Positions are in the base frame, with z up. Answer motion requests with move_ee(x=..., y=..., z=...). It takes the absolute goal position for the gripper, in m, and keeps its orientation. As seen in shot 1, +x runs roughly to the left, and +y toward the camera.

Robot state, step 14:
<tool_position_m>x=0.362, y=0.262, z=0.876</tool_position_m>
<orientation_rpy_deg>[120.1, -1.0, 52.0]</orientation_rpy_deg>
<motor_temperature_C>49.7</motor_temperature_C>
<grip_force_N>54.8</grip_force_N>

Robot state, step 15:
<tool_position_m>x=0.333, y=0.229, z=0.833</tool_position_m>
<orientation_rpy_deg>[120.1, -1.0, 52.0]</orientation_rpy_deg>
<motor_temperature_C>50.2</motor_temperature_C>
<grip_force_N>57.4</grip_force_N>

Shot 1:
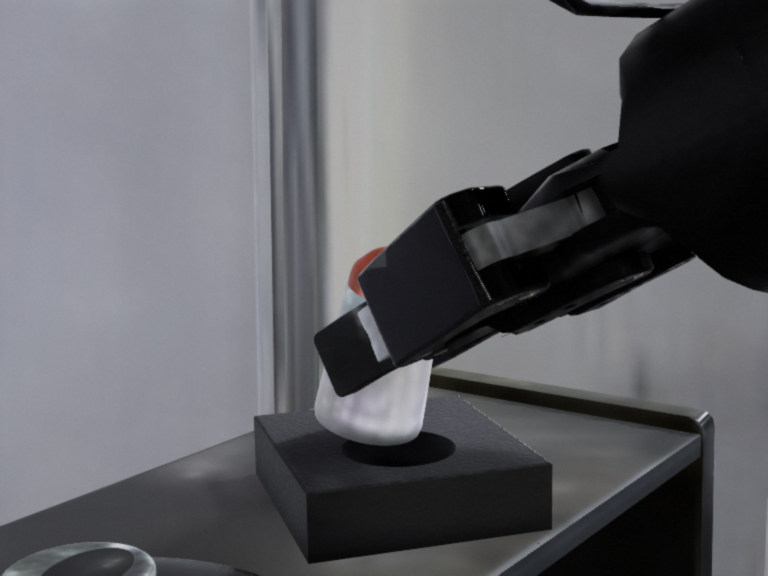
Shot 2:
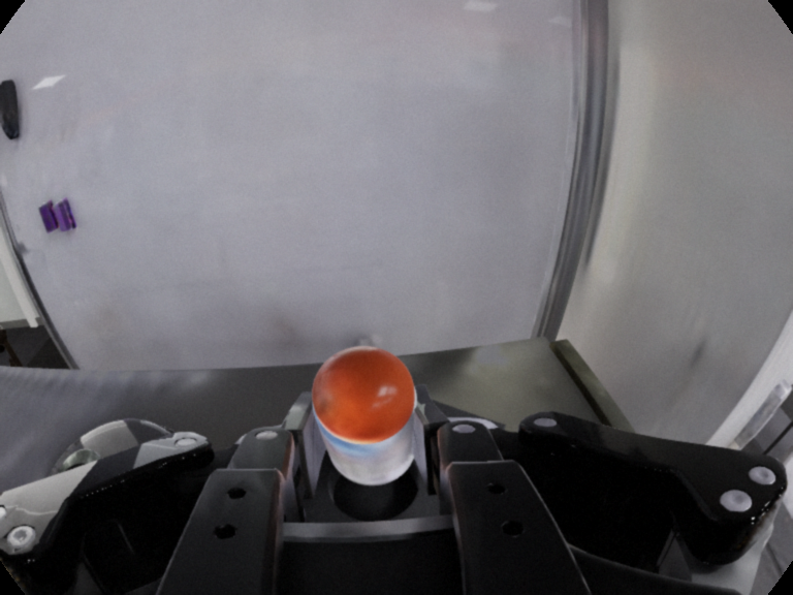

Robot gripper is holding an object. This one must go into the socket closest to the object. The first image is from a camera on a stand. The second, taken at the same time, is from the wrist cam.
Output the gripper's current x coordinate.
0.333
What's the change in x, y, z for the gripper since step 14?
x=-0.029, y=-0.033, z=-0.043
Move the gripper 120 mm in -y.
move_ee(x=0.333, y=0.109, z=0.833)
